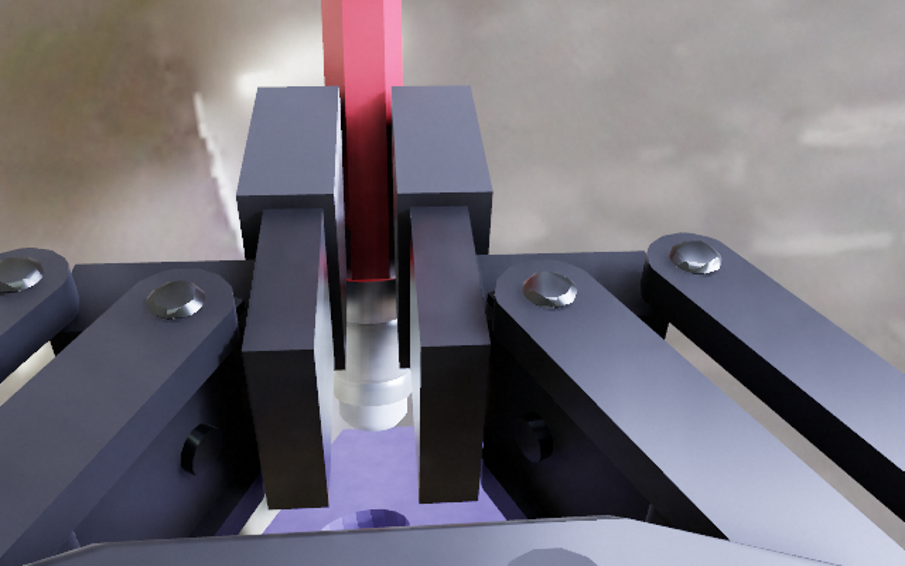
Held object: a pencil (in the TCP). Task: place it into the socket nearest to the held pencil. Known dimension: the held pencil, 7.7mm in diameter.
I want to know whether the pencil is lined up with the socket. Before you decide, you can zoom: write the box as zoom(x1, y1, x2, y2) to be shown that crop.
zoom(110, 36, 640, 566)
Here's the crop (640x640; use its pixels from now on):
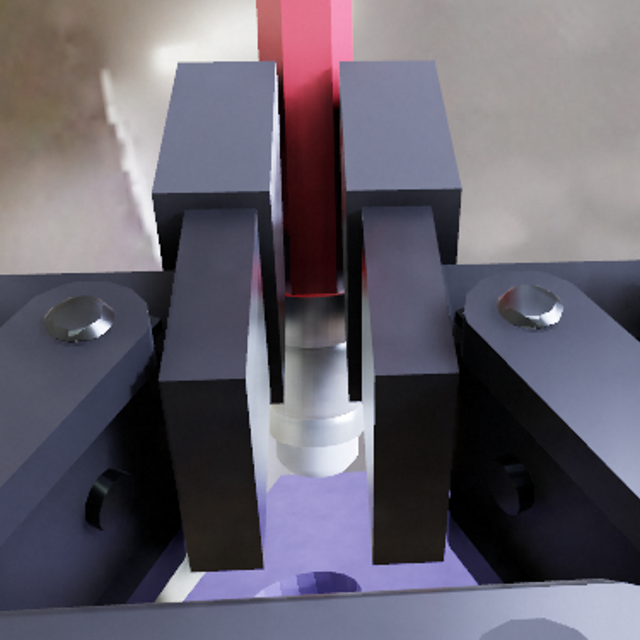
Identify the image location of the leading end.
(317, 463)
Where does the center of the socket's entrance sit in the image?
(302, 603)
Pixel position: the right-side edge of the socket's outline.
(361, 588)
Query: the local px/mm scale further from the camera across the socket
6.0
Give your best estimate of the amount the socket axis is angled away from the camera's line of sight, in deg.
60
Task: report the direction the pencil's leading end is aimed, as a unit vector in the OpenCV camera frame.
[0.00, 0.96, 0.28]
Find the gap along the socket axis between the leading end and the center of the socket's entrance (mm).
12.4
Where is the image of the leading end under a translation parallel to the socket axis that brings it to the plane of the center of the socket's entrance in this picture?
(344, 594)
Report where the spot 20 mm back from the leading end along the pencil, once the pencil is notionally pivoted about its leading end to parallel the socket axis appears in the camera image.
(270, 230)
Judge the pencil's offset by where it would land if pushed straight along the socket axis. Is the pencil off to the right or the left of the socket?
It's off to the right.
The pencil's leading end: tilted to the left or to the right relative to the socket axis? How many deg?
9° left
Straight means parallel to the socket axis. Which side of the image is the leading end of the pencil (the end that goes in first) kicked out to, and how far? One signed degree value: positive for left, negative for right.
9°
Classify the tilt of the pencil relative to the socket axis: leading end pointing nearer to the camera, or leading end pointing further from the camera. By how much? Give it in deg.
2° further
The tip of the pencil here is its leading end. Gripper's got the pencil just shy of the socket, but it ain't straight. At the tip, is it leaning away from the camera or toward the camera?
Away
